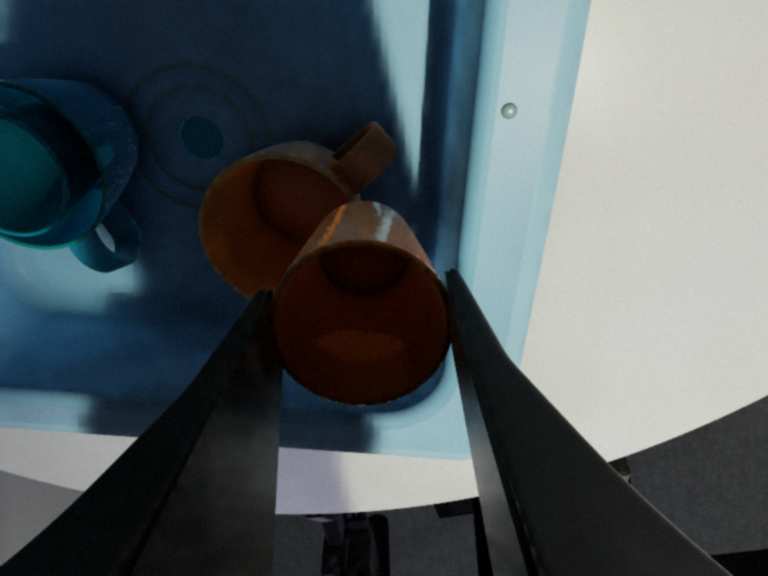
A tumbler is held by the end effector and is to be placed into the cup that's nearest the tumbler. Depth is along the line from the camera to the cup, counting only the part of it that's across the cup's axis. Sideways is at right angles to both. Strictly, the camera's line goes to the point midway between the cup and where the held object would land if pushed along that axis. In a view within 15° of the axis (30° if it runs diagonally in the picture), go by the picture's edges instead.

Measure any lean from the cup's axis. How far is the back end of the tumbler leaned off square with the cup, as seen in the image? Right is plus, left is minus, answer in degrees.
2.0°
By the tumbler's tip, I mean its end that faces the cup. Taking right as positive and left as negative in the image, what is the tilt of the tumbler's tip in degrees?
-2.0°
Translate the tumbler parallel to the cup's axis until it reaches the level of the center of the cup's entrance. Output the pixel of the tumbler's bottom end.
[370, 219]
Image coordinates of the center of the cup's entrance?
[281, 237]
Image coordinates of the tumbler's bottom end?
[364, 248]
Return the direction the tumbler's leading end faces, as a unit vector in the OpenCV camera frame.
[-0.02, -0.40, 0.92]
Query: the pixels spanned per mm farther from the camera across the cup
2.6
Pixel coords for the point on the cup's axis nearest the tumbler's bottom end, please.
[266, 267]
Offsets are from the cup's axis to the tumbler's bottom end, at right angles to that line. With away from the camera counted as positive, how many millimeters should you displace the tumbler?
18 mm
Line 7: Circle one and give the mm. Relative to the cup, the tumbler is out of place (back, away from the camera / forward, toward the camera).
Forward, toward the camera, 18 mm
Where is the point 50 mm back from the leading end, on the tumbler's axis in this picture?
[361, 323]
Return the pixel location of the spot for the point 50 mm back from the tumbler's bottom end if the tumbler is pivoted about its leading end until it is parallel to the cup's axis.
[343, 344]
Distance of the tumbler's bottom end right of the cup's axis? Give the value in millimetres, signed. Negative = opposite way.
26
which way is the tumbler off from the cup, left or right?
right
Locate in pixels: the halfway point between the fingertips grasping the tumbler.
[354, 287]
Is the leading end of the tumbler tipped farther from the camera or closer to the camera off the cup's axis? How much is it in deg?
Farther, 7.7°
